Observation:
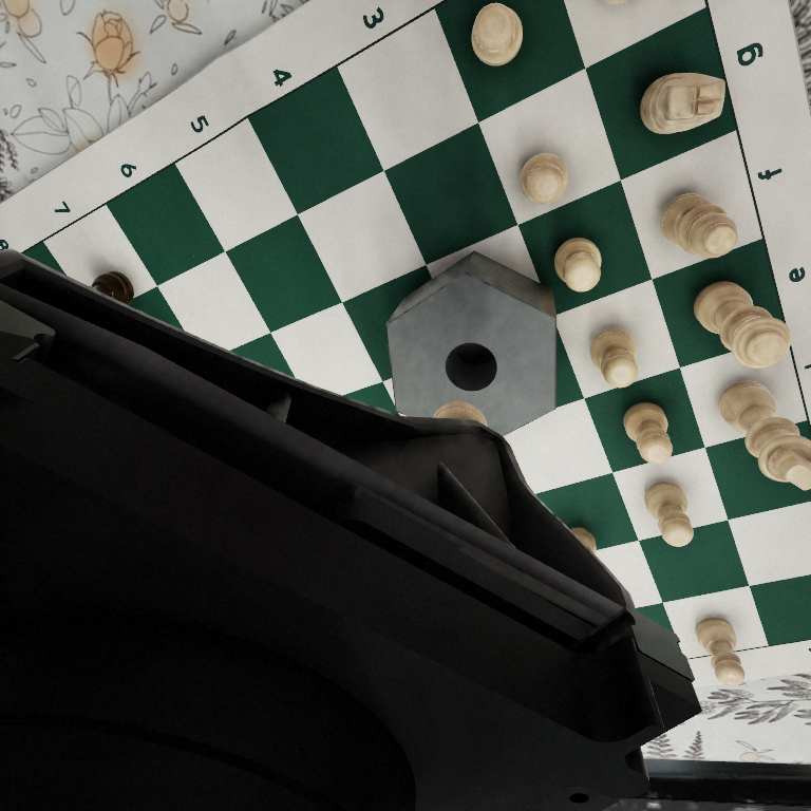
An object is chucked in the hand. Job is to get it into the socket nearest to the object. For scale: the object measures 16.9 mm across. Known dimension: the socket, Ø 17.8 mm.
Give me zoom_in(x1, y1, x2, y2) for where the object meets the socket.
zoom_in(360, 310, 560, 510)
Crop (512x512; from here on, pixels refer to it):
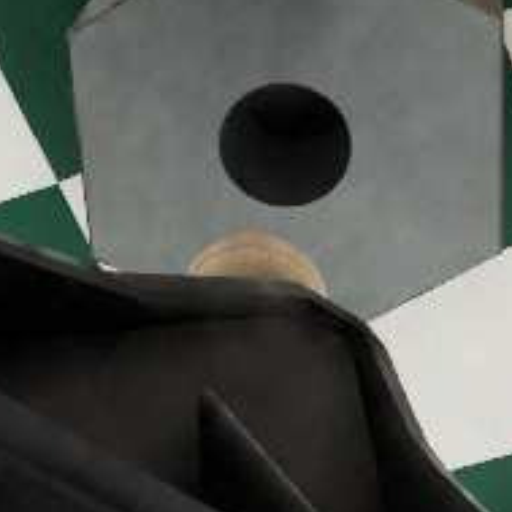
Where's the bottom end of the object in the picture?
(254, 296)
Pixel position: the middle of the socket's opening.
(284, 146)
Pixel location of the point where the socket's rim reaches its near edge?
(298, 84)
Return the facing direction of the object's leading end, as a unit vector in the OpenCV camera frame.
[0.19, -0.44, 0.88]
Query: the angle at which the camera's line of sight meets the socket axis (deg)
22
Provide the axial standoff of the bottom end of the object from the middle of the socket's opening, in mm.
29.7
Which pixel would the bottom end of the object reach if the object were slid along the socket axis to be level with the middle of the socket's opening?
(276, 197)
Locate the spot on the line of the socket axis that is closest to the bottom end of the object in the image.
(263, 239)
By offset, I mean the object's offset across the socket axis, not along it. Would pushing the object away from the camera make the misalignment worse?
Yes
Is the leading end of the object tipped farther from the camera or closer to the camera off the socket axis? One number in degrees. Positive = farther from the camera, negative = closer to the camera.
-1
